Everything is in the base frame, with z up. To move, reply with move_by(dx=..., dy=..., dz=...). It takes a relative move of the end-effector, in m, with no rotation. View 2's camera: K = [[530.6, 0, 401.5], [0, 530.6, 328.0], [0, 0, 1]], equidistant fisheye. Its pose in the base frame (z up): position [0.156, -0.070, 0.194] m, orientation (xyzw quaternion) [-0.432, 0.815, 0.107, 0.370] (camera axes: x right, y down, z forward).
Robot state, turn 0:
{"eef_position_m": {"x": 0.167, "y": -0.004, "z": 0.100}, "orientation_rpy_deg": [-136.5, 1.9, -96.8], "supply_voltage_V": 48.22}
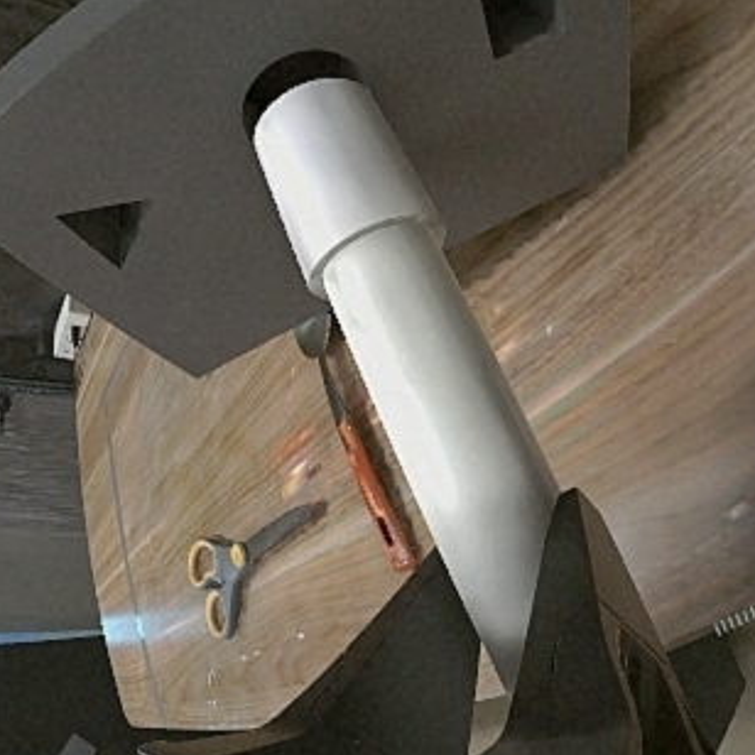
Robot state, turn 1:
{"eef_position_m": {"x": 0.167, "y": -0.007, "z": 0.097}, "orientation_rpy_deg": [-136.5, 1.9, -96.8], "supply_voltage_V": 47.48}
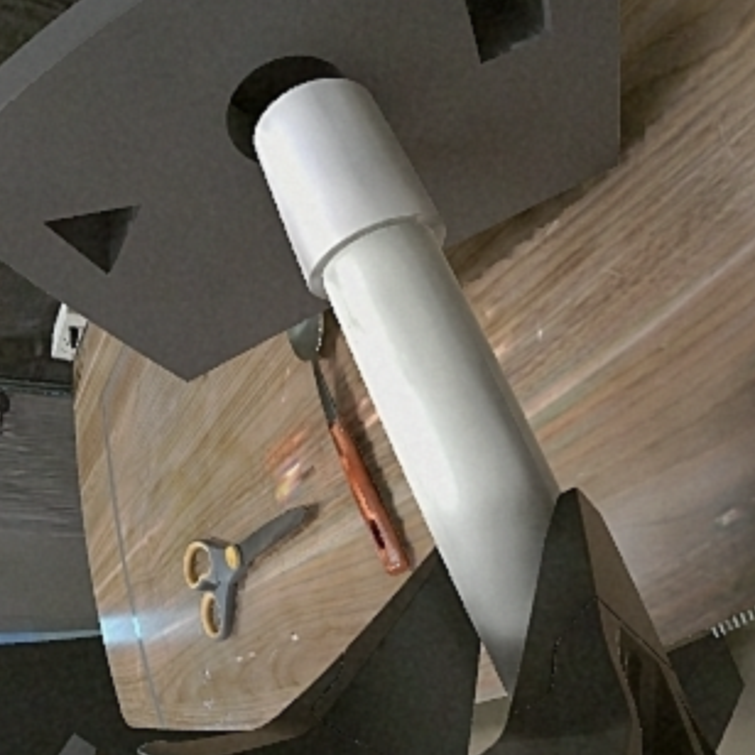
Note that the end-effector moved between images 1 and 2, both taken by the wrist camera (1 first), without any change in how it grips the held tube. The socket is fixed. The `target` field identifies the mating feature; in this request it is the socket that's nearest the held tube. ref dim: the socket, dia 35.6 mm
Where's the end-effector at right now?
{"x": 0.167, "y": -0.007, "z": 0.097}
